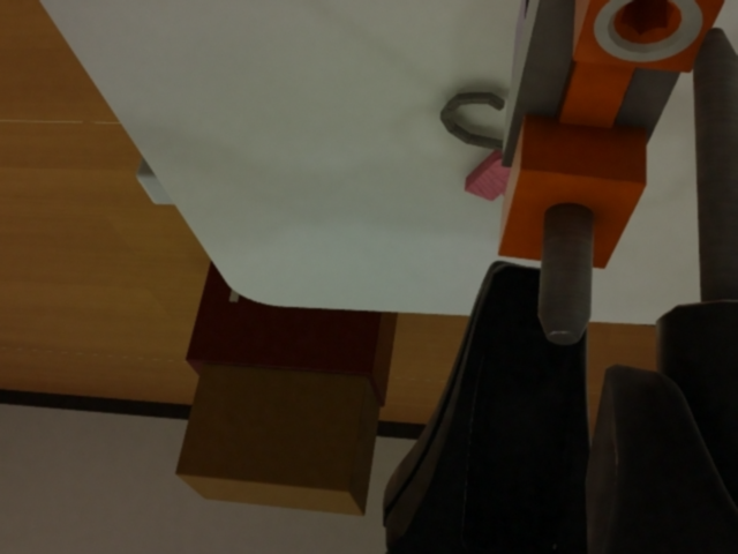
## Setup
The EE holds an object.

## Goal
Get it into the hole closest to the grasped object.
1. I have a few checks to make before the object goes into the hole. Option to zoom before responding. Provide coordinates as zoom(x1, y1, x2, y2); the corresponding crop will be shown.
zoom(408, 0, 738, 330)
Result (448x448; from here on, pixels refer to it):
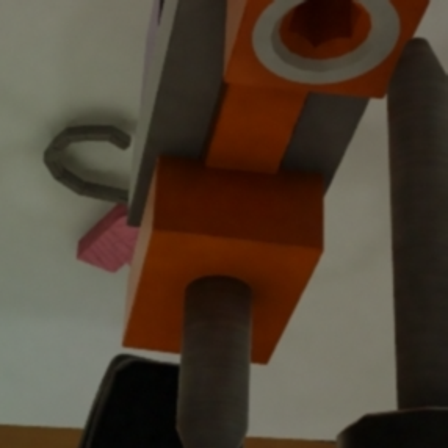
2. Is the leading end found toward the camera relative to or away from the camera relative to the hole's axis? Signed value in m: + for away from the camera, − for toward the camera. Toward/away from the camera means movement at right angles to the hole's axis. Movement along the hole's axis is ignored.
-0.0008
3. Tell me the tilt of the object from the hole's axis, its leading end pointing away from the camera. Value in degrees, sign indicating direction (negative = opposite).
-15
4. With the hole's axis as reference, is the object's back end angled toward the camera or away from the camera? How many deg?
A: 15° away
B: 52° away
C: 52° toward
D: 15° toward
A
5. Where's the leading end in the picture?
[416, 40]
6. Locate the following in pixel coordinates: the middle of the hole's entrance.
[324, 35]
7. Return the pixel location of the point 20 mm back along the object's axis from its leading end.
[423, 224]
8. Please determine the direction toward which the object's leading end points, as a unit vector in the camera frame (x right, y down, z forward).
[0.05, -0.97, 0.23]
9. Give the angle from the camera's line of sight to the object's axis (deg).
62
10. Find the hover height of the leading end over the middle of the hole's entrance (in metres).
0.0029
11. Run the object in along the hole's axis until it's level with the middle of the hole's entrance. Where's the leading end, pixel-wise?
[414, 19]
